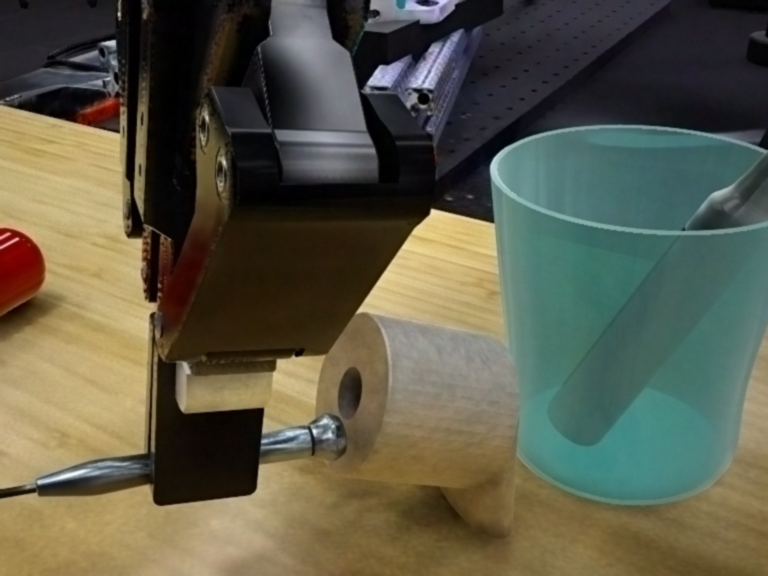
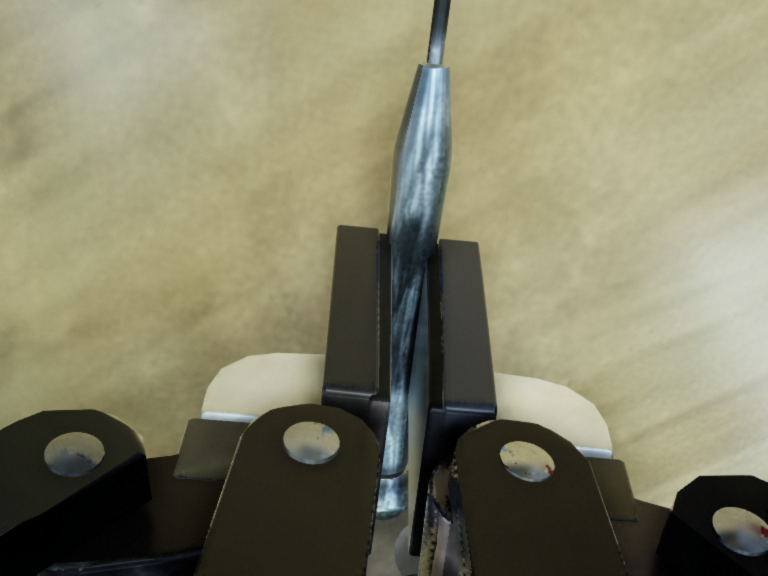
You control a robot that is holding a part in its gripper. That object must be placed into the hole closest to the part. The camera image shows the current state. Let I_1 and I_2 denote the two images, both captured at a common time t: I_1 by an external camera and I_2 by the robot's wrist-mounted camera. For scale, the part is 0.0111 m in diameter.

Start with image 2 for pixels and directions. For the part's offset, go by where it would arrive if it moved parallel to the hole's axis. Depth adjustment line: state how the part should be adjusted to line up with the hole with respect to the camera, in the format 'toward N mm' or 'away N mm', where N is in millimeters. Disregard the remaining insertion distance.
toward 4.3 mm
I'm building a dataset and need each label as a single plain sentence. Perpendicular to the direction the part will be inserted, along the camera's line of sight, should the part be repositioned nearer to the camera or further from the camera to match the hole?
It should be repositioned nearer to the camera.
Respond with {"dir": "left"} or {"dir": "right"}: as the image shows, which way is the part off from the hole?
{"dir": "left"}
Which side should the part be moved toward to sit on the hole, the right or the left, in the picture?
right
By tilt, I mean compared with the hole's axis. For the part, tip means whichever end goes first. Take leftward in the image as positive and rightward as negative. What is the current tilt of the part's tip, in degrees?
-3°
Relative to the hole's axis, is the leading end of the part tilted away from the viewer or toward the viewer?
Toward
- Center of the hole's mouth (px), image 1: [349, 393]
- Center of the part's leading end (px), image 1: [341, 435]
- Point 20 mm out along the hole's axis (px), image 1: [270, 382]
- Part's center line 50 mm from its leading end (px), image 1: [115, 474]
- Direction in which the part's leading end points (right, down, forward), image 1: [0.94, -0.11, 0.33]
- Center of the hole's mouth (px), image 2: [436, 554]
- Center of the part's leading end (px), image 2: [377, 502]
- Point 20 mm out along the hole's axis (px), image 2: [457, 479]
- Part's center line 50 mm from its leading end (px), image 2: [418, 189]
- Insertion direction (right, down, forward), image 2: [-0.10, 0.72, 0.69]
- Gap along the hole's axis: 3.1 mm
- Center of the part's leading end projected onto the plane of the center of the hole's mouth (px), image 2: [375, 513]
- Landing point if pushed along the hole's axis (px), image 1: [354, 436]
